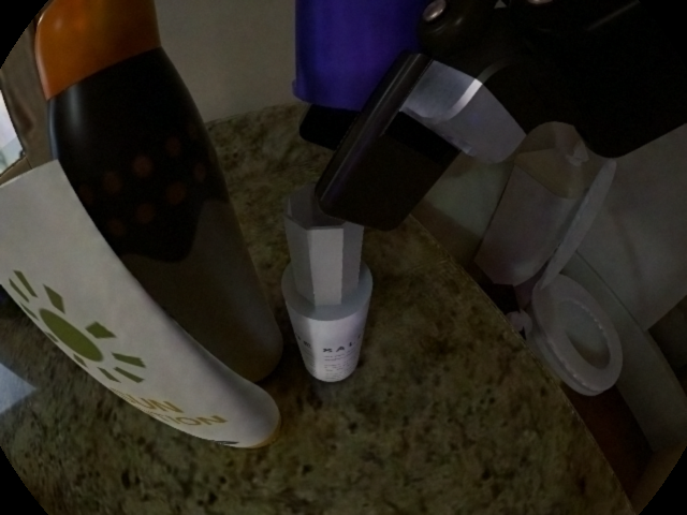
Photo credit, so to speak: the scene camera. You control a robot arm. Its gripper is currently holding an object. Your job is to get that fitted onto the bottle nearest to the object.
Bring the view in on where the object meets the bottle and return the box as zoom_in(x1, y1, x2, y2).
zoom_in(160, 0, 500, 340)
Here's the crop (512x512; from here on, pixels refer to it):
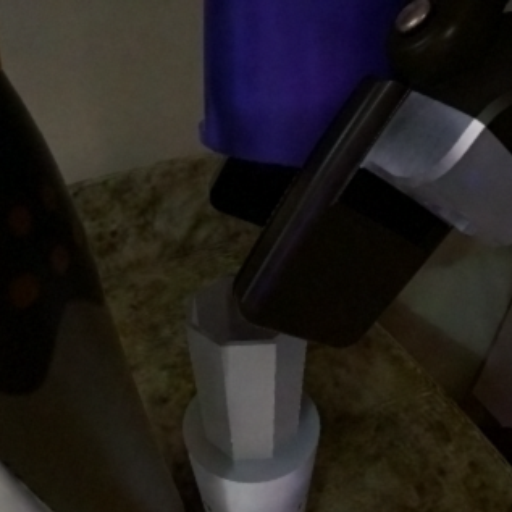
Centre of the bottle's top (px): (245, 304)
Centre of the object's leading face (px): (307, 137)
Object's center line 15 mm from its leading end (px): (313, 50)
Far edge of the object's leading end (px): (302, 117)
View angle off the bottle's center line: 53 deg
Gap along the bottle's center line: 30 mm

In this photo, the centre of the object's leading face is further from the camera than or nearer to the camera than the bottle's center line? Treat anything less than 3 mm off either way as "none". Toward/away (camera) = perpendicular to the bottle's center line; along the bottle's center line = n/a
Further
